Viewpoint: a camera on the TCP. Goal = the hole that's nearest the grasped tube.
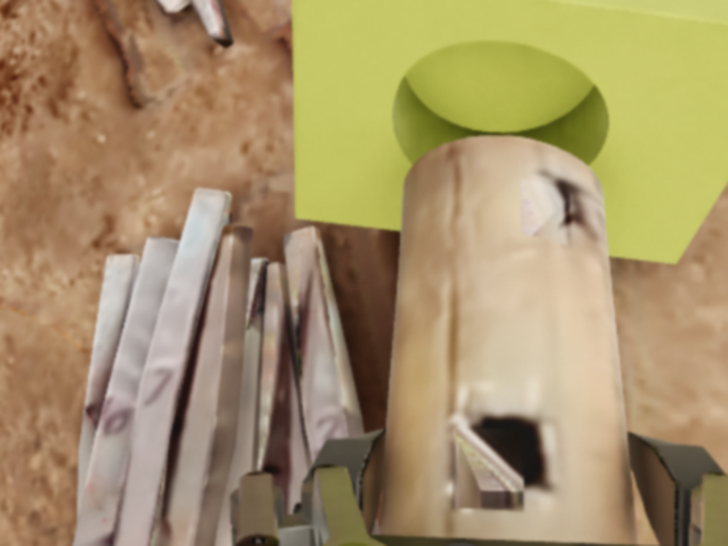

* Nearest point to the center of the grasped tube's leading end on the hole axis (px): [494, 138]
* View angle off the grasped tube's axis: 55 degrees
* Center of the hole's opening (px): [494, 127]
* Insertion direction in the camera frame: [0.06, -0.79, 0.60]
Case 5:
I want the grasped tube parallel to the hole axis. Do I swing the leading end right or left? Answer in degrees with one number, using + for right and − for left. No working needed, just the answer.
1
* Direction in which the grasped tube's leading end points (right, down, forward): [0.04, -0.83, 0.55]
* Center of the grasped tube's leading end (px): [498, 195]
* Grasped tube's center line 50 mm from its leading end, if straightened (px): [495, 333]
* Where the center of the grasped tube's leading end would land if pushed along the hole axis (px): [498, 184]
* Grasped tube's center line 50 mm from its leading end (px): [498, 339]
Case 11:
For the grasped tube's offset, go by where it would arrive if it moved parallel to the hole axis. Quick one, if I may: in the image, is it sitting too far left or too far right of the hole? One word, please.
right
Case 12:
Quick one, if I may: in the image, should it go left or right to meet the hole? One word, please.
left
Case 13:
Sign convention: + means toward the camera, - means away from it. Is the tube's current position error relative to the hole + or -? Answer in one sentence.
The error is -.
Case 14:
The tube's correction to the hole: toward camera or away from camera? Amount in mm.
Toward camera, 26.4 mm.
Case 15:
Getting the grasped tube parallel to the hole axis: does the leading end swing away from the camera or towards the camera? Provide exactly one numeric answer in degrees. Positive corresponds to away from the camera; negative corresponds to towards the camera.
4
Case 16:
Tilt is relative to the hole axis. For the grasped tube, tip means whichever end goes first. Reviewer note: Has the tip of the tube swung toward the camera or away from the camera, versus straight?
The tip has swung 4° toward the camera.
